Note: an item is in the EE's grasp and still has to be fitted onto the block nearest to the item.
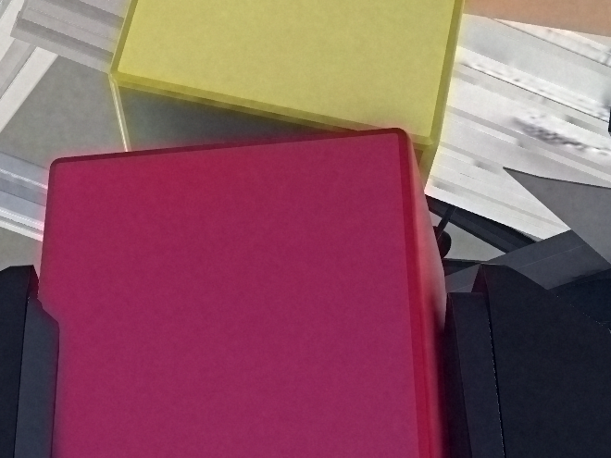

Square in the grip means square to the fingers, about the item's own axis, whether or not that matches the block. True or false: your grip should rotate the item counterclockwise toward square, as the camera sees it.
False
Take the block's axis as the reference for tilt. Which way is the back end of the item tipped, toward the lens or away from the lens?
Toward the lens
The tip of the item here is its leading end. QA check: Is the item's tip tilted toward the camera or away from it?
The tip is tilted 7° away from the camera.
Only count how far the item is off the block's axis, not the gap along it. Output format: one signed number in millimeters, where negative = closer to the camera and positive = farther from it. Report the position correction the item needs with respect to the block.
5
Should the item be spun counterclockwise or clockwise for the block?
Clockwise
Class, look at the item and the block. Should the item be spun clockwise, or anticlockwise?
clockwise
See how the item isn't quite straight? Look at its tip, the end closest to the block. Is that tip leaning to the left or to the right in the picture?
Left
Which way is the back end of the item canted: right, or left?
It's canted right.
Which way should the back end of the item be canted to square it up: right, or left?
It should be canted left.
